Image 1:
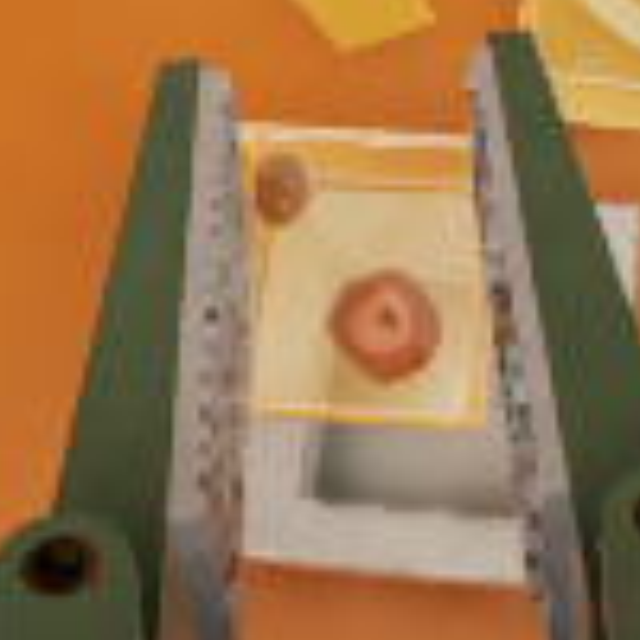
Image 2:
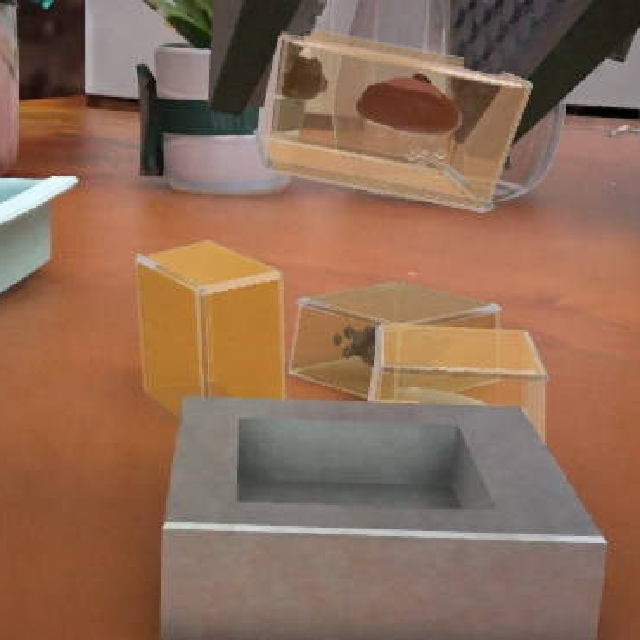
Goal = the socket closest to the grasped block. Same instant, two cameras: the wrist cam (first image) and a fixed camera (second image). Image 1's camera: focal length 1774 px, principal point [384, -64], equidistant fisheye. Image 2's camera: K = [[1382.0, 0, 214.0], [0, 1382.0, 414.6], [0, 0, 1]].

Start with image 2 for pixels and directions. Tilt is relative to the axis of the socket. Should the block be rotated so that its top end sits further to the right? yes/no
no
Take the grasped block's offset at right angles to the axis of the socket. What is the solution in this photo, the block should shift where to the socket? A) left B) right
B
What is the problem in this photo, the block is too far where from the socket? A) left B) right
A
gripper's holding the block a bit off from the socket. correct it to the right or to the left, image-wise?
to the right
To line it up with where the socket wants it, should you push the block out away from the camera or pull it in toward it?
Pull in
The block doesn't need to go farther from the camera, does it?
No, it doesn't.
